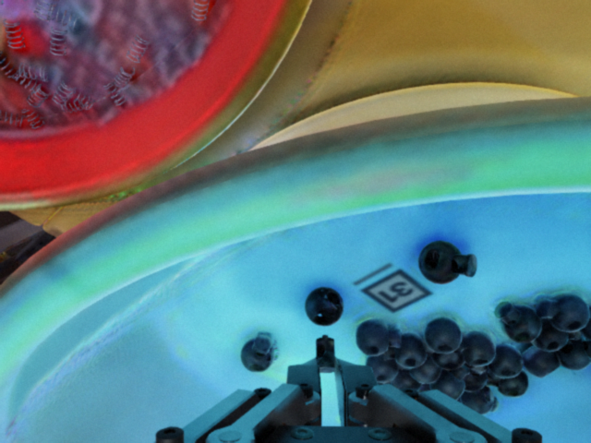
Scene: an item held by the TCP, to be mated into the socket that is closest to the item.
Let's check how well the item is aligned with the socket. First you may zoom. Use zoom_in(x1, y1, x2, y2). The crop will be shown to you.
zoom_in(280, 310, 380, 410)
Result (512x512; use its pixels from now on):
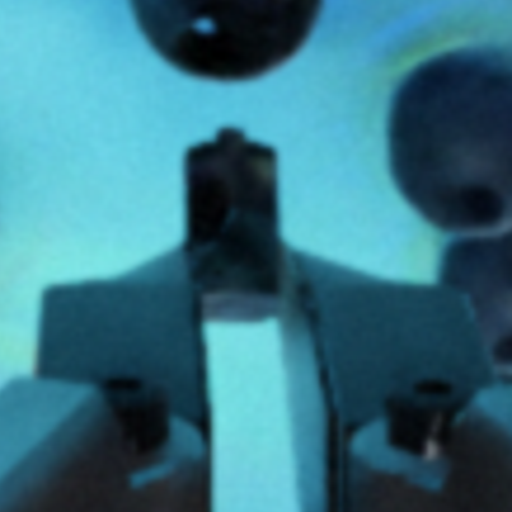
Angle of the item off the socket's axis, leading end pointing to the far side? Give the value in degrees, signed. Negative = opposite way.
-12
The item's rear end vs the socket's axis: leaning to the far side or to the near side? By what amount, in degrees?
Far side, 12 degrees
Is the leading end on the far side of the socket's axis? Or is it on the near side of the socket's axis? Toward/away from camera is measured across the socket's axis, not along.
Far side
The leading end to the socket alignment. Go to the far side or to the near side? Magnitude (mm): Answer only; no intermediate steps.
Near side, 1.6 mm
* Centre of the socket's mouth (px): (226, 46)
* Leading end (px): (229, 132)
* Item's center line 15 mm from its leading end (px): (234, 304)
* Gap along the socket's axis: 7.7 mm
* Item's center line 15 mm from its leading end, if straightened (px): (232, 289)
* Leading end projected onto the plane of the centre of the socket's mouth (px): (228, 56)
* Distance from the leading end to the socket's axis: 1.6 mm
